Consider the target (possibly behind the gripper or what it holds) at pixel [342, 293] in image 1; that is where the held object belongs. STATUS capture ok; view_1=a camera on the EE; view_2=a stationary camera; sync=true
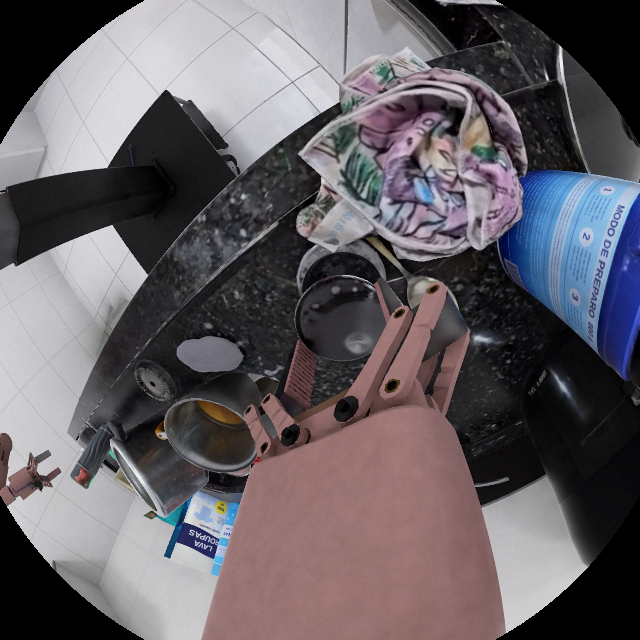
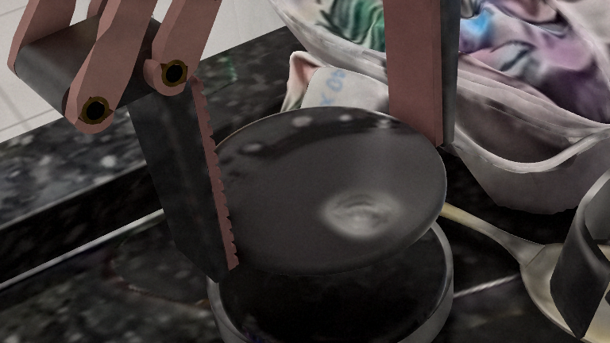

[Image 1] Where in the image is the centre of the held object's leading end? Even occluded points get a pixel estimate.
x=342, y=320

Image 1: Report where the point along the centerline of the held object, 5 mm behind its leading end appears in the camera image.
x=342, y=323

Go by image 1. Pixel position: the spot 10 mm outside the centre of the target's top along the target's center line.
x=342, y=298

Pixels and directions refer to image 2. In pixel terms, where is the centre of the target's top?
x=330, y=262

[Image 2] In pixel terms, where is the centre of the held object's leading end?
x=318, y=188

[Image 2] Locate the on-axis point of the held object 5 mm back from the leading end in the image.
x=317, y=174

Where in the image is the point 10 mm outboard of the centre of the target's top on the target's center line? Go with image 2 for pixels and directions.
x=327, y=238

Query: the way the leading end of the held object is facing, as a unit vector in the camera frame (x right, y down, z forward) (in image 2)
[0.09, 0.78, 0.61]

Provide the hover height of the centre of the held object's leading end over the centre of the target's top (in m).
0.034

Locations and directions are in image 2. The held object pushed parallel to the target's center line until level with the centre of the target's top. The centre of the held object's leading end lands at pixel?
x=330, y=276

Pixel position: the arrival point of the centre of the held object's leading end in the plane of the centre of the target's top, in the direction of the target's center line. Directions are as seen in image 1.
x=342, y=300

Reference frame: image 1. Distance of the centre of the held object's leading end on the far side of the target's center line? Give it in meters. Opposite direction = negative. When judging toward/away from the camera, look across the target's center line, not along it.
+0.006

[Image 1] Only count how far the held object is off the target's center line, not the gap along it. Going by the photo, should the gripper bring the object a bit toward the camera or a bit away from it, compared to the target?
A bit toward the camera, 6 mm.

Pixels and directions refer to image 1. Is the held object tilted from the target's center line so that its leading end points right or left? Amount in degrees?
1° left
